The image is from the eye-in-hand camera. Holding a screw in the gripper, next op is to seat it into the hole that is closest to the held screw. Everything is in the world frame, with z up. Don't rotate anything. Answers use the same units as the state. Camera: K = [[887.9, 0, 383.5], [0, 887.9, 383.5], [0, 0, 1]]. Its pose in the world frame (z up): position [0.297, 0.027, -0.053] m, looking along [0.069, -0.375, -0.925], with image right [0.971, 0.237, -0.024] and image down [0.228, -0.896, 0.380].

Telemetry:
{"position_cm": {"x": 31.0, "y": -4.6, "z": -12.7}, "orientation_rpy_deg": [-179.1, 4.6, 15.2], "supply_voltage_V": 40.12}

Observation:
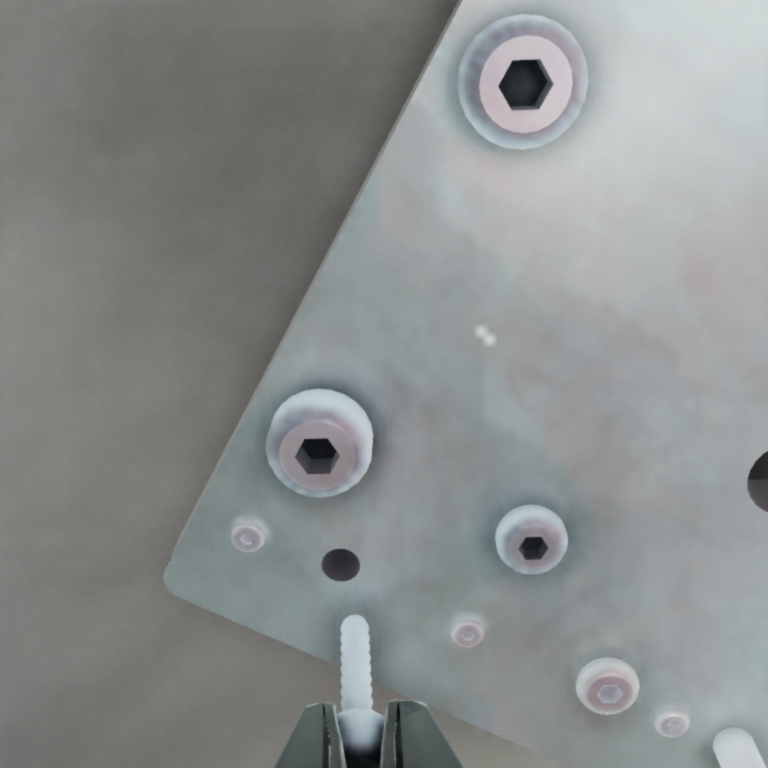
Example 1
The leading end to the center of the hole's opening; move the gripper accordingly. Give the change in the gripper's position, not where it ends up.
{"x": -0.4, "y": 0.7, "z": -0.2}
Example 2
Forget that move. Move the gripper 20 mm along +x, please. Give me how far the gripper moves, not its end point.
{"x": 2.0, "y": 0.0, "z": 0.0}
